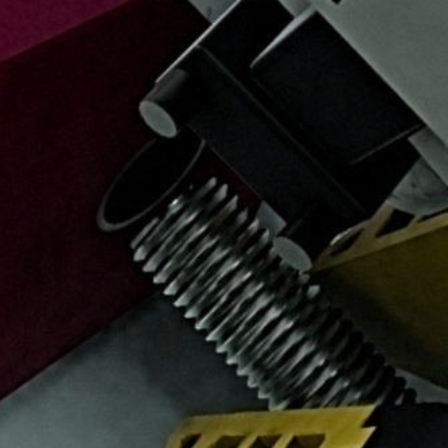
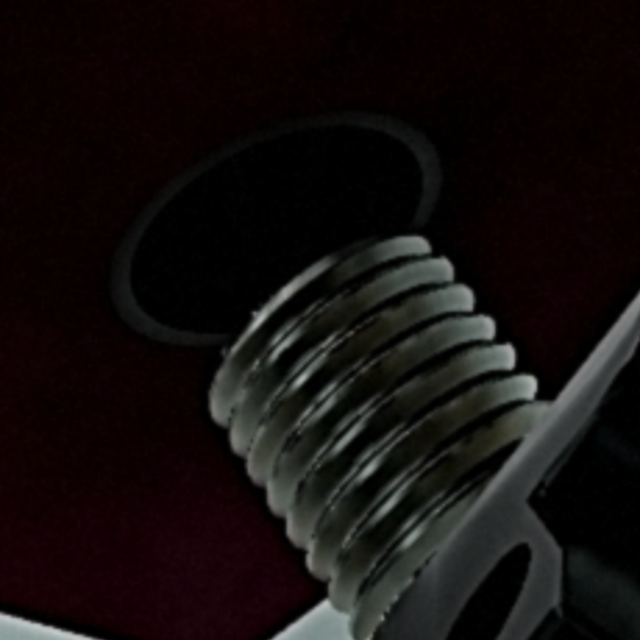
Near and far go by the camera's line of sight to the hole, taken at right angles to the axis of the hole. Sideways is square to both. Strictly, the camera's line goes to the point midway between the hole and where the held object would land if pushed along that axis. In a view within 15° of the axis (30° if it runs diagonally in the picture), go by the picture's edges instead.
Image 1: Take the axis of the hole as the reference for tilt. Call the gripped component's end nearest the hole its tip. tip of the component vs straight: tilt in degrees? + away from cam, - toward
-14°
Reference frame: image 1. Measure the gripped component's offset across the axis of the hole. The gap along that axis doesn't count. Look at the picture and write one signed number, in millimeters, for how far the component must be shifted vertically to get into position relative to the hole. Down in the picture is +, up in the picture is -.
-2.3 mm
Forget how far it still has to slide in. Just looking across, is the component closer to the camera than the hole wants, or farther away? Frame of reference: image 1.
farther away
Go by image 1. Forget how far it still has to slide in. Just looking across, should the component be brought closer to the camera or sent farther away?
closer
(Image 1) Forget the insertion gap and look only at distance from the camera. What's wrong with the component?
Too far from the camera.
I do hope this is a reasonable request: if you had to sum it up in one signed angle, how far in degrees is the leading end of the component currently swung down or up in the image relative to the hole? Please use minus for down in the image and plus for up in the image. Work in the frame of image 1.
+3°
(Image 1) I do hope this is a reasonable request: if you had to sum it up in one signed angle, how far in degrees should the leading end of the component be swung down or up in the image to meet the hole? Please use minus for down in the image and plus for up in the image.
-3°
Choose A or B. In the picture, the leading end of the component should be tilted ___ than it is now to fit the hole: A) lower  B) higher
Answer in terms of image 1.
A
